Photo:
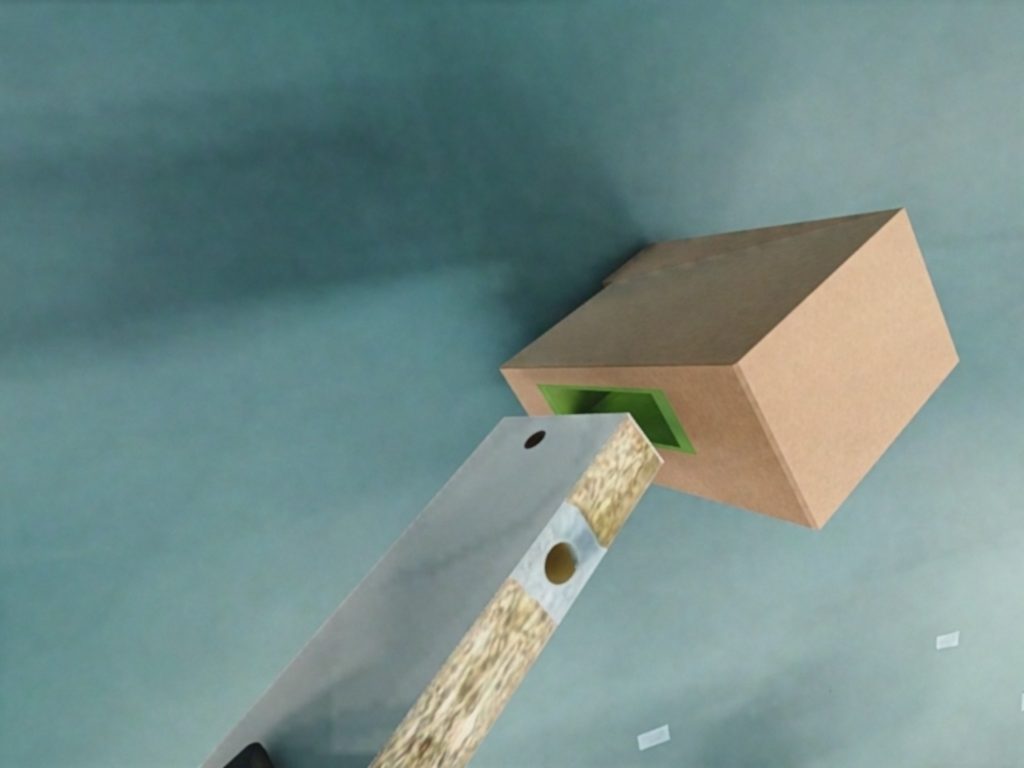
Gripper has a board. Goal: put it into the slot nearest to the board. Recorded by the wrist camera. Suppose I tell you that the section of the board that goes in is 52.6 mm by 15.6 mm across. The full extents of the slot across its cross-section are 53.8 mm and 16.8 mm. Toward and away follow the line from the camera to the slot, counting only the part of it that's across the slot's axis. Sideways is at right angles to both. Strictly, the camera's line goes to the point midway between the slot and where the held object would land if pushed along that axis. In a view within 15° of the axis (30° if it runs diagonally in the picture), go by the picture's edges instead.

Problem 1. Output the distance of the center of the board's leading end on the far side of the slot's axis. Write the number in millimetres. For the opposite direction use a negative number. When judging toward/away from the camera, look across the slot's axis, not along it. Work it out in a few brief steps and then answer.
Leading end at (572, 436), slot at (603, 413)
Gap along the axis ≈ 15.4 mm
Pushed straight in, it lands at (612, 402)
Its miss has a component of 14.3 px to the near side
Scale that way ≈ 1.55 px/mm
Offset = 14.3 / 1.55 = 9.2 mm
So: -9.2
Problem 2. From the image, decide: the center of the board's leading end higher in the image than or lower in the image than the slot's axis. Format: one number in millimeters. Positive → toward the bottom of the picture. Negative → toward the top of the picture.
-0.7
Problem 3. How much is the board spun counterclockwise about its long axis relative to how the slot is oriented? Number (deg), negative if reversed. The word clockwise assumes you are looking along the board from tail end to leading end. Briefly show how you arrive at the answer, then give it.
Across its leading end, its midline runs from (556, 415) to (588, 456)
Matched to the slot, that would run from (556, 415) to (589, 456)
So it's rolled about 0°
So: 0
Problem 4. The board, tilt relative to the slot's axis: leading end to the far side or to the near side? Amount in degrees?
5° to the far side
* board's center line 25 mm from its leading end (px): (516, 508)
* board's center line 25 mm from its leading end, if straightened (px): (502, 497)
